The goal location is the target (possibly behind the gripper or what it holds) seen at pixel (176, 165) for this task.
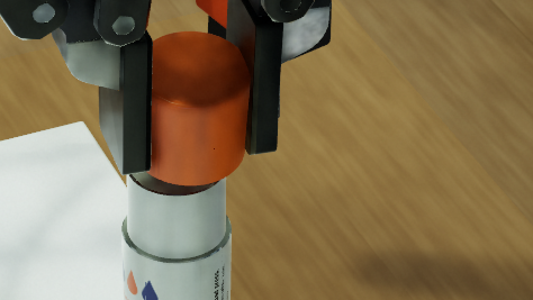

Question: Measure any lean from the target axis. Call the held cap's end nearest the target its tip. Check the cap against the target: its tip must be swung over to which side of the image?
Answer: Right

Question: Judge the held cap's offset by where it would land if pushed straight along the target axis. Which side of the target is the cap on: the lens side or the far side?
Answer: the lens side

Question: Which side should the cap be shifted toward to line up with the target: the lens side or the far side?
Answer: the far side

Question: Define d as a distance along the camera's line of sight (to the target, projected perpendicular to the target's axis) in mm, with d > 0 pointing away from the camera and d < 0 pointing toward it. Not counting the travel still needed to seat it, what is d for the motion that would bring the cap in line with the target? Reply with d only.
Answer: 1

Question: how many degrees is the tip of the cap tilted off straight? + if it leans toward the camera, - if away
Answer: -7°

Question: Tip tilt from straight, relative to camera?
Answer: 7° away from the camera.

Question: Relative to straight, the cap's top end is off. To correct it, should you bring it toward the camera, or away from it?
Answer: away

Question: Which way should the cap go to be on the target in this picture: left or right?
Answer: left

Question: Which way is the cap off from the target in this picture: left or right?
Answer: right

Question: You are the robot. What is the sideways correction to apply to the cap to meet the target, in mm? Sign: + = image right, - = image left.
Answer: -3 mm
